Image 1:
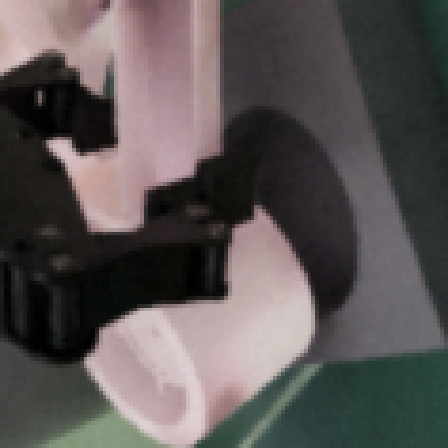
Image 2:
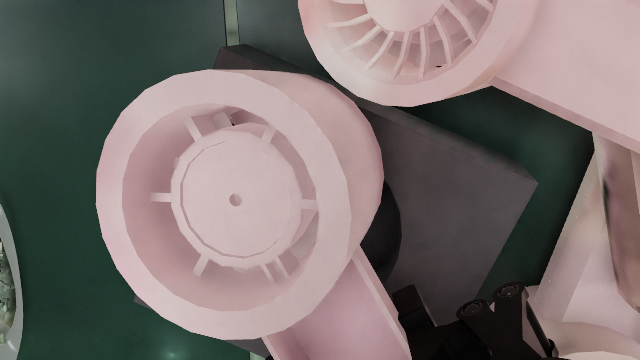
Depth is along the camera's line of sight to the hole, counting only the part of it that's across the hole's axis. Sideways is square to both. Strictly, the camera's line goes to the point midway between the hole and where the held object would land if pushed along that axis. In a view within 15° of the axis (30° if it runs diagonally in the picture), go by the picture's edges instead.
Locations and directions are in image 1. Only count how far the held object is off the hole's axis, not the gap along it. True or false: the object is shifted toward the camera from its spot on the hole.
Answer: False
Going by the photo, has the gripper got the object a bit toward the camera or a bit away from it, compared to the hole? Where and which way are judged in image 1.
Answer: A bit away from the camera, 20 mm.
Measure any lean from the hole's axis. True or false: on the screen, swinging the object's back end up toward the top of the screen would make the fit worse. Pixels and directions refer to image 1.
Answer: False
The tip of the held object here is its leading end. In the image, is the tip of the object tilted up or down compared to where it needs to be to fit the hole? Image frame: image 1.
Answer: up
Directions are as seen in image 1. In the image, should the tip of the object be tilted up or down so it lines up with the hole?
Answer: down
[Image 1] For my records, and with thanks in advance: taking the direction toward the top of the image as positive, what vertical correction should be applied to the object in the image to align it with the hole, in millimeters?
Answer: +10 mm
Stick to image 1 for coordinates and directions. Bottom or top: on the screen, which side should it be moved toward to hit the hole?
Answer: top
